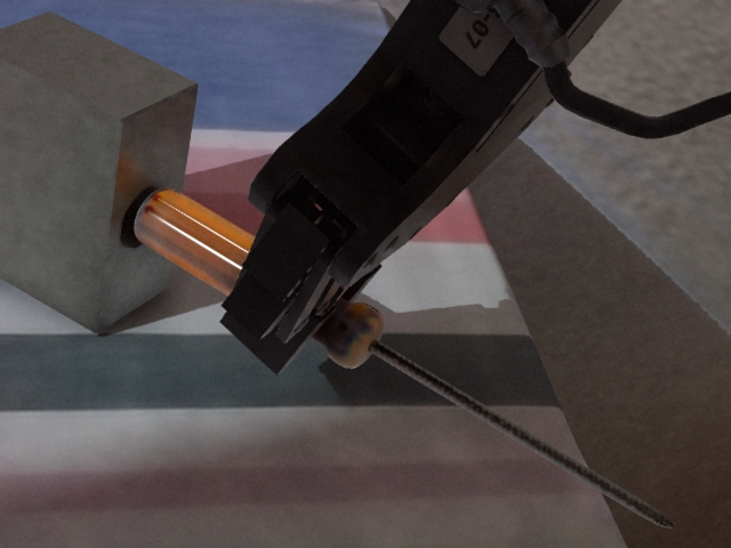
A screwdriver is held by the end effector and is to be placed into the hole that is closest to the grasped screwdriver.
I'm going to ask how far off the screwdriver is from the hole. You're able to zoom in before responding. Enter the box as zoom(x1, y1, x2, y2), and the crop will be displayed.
zoom(100, 130, 250, 280)
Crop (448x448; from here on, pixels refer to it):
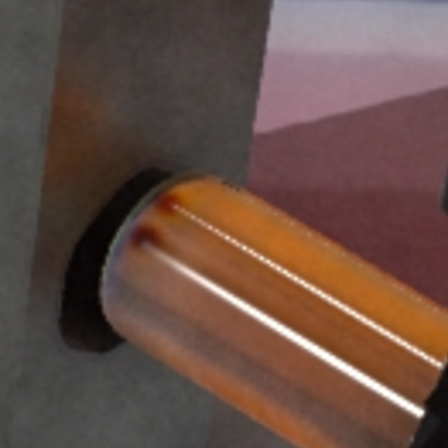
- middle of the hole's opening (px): (127,261)
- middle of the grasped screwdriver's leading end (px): (139,236)
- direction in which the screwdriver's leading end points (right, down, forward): [-0.83, -0.49, 0.28]
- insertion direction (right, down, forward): [-0.83, -0.43, 0.34]
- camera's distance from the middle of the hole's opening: 33.9 cm
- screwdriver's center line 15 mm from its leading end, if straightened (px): (292,318)
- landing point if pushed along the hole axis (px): (130,232)
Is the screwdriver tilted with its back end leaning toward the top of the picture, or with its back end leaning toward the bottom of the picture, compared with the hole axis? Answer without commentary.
down
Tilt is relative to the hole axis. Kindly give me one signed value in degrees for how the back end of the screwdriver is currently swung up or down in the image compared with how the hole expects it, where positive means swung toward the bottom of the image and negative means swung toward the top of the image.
+3°
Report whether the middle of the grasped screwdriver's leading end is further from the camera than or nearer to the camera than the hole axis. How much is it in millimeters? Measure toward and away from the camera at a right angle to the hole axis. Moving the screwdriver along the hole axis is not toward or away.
nearer, 1.8 mm
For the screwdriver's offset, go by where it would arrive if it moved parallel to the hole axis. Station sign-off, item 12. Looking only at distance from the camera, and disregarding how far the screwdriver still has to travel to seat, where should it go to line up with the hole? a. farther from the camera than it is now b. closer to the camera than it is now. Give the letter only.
a
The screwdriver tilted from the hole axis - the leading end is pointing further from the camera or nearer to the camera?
nearer
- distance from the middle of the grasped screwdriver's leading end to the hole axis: 2.8 mm
